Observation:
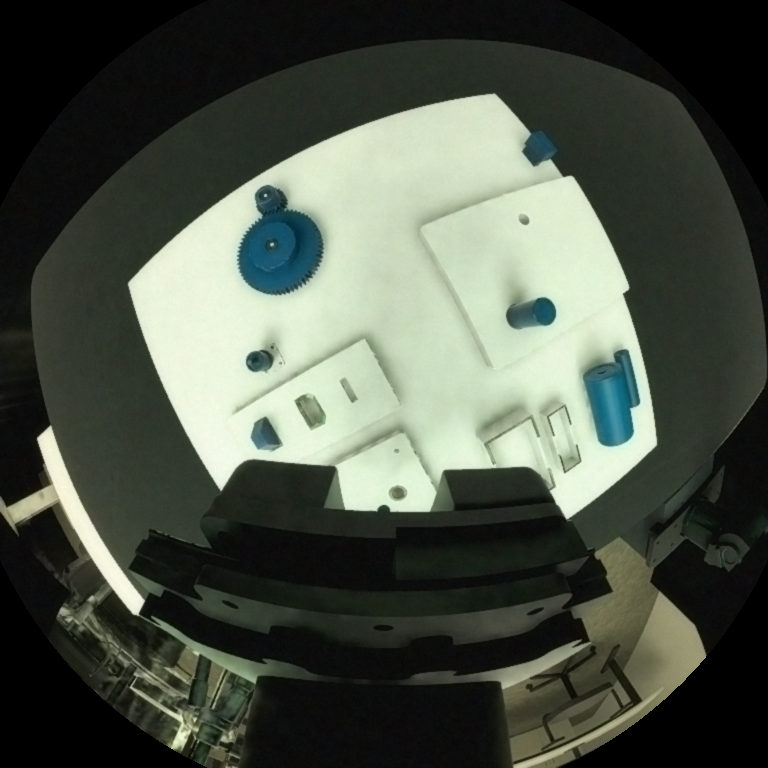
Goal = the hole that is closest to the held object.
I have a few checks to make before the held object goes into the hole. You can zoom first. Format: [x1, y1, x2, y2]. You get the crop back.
[320, 430, 420, 530]
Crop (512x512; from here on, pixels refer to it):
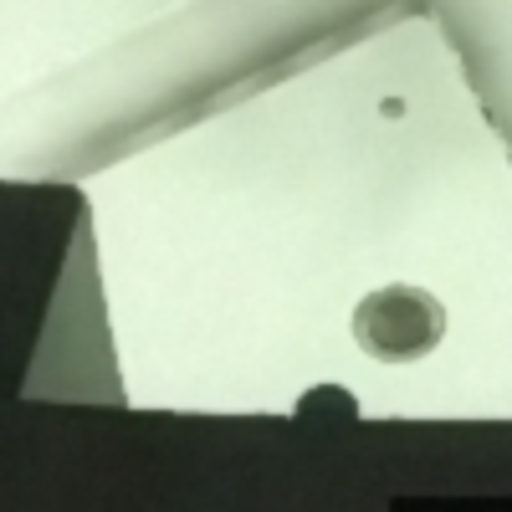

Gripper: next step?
Tilt the held object's rear end 8.3° to the far side, pivoting on its leading end. Move the held object 10 mm right and 4 mm to the far side. Then push it straight in.
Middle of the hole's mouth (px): (400, 323)
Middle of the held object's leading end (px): (326, 411)
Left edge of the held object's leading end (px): (293, 413)
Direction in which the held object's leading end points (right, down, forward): [0.00, 0.02, 1.00]
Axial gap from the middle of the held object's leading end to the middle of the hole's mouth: 28 mm
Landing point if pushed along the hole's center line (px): (325, 305)
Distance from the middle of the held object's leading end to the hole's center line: 11 mm
